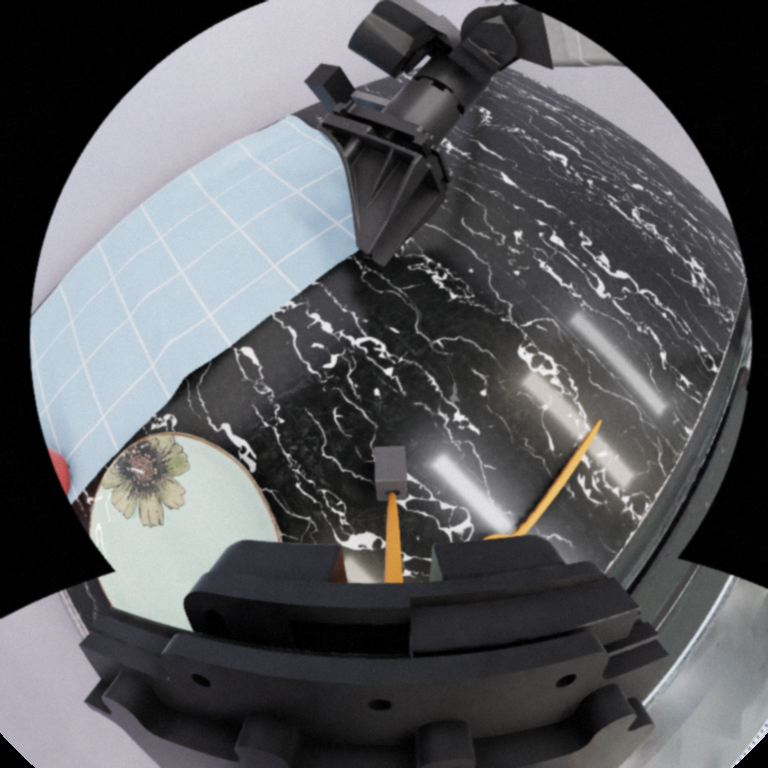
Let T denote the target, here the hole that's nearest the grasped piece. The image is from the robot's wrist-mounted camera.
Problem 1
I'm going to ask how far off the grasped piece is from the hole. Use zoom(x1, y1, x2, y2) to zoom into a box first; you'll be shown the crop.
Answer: zoom(340, 450, 440, 550)
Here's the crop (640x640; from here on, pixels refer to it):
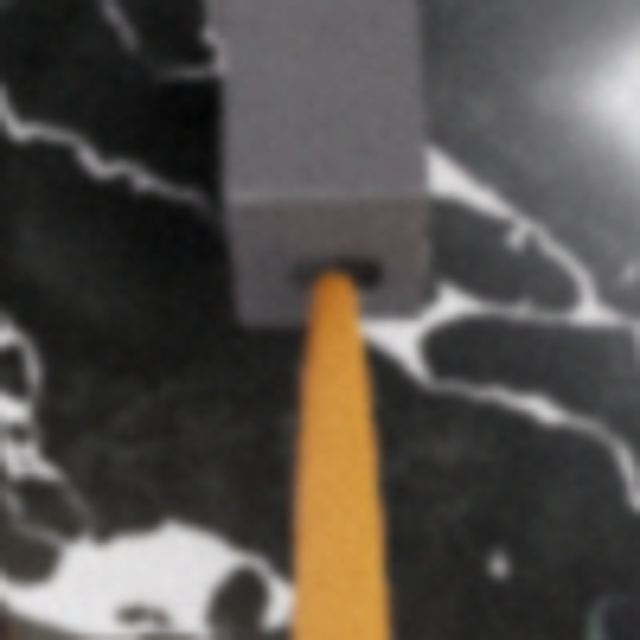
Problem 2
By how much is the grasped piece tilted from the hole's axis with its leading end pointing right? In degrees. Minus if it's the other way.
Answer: +1
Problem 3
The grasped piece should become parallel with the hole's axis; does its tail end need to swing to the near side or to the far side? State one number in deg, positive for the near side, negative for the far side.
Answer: -24
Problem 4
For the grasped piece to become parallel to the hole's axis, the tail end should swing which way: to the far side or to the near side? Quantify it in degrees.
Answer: 24° to the far side
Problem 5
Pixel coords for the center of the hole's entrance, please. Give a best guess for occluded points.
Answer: [336, 275]
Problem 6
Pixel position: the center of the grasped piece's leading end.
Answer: [333, 278]
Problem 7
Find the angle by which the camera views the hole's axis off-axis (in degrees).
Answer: 66
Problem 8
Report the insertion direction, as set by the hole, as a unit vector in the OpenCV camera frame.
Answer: [-0.02, -0.75, 0.66]
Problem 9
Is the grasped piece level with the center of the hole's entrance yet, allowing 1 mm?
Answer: Yes
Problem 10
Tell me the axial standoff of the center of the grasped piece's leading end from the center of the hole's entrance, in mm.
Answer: 1
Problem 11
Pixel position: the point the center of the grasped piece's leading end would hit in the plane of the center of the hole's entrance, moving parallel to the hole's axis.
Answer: [333, 270]
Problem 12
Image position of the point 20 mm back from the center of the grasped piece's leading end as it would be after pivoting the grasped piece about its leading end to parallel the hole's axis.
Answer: [339, 461]
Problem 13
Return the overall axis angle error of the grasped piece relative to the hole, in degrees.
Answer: 24
